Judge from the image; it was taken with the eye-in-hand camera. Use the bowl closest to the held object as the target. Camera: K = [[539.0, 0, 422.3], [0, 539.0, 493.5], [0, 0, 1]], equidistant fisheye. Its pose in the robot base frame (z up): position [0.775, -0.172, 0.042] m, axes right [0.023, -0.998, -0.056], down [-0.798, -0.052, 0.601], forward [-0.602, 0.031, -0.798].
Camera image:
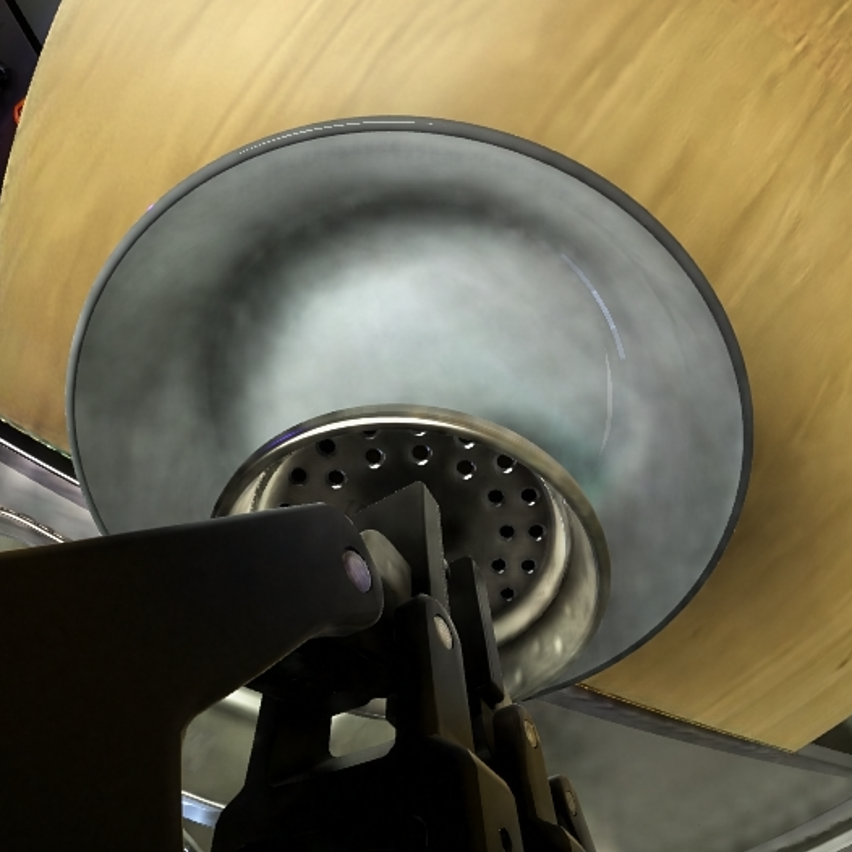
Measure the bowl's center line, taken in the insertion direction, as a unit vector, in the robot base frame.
[0.00, 0.00, -1.00]

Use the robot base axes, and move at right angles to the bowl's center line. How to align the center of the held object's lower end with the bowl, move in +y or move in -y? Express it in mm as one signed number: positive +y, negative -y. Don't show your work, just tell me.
4.5

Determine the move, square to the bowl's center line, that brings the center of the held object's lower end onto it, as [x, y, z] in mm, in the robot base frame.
[-1.1, 4.5, 0.0]

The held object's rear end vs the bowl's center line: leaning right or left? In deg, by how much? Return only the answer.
right, 1°

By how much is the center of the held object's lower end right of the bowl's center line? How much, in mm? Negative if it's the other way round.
4.4

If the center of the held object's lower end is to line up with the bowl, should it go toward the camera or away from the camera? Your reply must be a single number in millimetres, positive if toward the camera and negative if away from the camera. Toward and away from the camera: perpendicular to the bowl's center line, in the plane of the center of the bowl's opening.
-1.6

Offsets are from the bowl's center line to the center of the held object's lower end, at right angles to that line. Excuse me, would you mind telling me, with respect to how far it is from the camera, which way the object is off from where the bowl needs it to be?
Too near the camera

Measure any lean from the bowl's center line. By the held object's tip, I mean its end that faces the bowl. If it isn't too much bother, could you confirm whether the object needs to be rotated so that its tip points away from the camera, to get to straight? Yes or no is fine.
No

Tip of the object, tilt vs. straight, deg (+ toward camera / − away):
-5°

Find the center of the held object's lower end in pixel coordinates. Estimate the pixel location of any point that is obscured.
(409, 537)

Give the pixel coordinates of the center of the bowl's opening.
(392, 525)

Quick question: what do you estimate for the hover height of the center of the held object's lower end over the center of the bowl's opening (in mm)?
5.1 mm

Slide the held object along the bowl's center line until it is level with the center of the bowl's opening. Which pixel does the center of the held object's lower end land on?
(411, 522)

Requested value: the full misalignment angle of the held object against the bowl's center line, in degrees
5°
